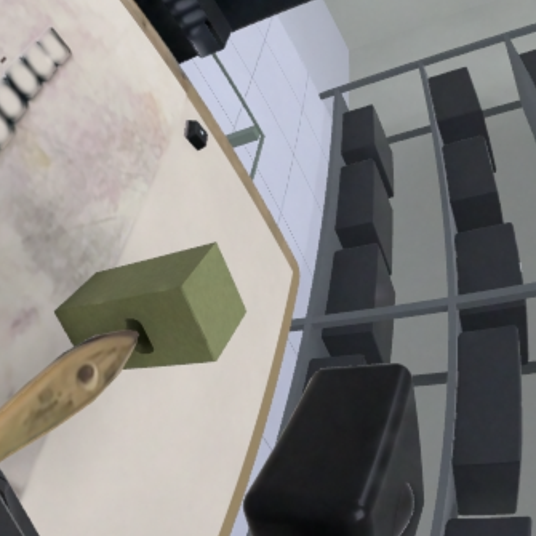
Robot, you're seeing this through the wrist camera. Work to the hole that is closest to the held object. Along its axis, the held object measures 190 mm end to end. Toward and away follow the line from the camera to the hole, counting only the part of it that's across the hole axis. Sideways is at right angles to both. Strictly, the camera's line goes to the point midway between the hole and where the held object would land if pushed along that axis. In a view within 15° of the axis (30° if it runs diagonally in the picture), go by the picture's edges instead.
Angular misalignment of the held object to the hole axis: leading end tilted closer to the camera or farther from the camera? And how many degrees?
closer, 4°
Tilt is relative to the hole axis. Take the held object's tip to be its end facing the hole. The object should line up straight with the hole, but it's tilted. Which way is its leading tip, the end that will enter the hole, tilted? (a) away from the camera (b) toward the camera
b
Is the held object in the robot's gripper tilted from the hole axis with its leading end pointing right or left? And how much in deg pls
right, 8°
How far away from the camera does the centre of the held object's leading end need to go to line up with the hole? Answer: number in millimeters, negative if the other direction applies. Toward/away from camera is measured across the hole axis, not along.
3.0
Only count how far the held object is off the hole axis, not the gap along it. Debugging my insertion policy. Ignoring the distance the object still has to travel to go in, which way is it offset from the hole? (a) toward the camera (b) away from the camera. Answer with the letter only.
a
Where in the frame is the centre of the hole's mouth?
[137, 336]
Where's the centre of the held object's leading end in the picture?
[134, 333]
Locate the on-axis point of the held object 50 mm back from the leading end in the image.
[50, 400]
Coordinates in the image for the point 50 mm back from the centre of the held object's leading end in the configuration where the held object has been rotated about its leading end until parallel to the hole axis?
[66, 409]
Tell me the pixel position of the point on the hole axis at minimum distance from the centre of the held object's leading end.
[135, 339]
